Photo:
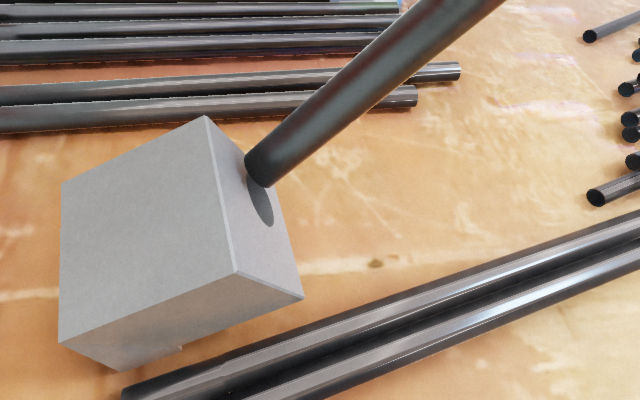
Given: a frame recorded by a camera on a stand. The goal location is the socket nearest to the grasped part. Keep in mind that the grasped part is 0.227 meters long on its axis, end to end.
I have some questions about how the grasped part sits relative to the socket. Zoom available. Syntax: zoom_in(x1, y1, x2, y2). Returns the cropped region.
zoom_in(160, 70, 370, 280)
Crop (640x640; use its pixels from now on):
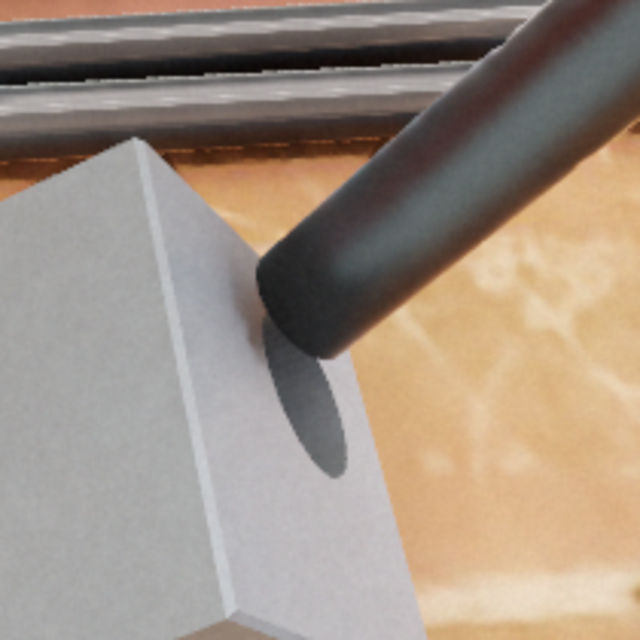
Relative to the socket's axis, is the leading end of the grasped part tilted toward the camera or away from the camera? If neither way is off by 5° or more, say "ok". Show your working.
If it were straight, the grasped part would be seen about 75° from end-on
It's seen about 58° from end-on
Its tail end leans 75 - 58 = 17° toward the camera, so its leading end points away from the camera
=> Away
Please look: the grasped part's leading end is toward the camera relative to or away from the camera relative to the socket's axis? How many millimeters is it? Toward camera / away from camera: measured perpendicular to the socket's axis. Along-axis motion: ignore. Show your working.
Leading end at [302, 304], socket at [306, 392]
Gap along the axis ≈ 4.4 mm
Pushed straight in, it lands at [258, 324]
Its miss has a component of 16.4 px toward the camera
Scale that way ≈ 3.35 px/mm
Offset = 16.4 / 3.35 = 4.9 mm
=> Toward, 4.9 mm
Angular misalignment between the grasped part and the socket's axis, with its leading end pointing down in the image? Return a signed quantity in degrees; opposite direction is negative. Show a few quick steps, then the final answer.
Leading end at [302, 304]
20 mm back along its center line: [467, 165]
If it were straight, that would be at [513, 212]
The difference has a component of 56.2 px up in the image
At about 12.37 px/mm, that's 56.2 / 12.37 = 4.5 mm
Its tail end leans asin(4.5 / 20) = 13° that way, so its leading end points down in the image
=> +13
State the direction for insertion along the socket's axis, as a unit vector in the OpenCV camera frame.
[-0.91, 0.38, 0.15]
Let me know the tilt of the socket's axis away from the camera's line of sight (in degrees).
73°
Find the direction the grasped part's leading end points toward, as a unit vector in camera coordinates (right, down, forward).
[-0.73, 0.51, 0.46]
